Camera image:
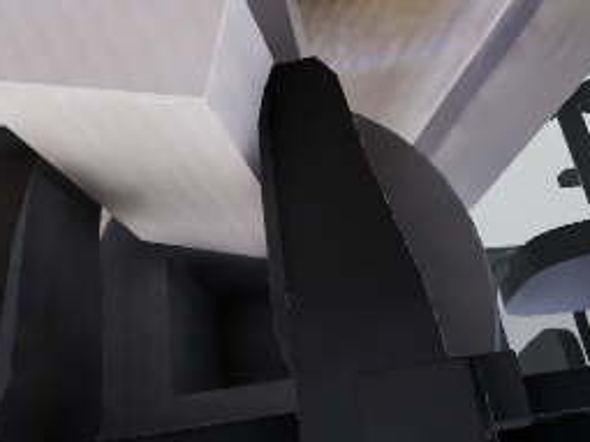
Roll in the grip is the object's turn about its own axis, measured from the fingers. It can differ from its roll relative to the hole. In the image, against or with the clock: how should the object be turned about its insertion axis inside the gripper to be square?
against the clock
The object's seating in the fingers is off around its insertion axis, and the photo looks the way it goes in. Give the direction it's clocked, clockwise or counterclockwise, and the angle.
clockwise, 17°
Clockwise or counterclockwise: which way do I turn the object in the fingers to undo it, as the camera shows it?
counterclockwise
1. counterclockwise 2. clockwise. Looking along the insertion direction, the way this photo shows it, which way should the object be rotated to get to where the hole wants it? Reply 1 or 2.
1
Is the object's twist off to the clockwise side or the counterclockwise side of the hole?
clockwise
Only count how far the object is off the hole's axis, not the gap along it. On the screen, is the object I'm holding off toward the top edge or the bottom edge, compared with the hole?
top
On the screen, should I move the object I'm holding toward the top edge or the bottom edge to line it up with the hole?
bottom
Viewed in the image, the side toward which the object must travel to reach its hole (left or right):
Right
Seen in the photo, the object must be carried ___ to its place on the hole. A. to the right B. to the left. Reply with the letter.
A
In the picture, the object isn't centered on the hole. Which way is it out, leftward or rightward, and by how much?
Leftward, 6.4 mm
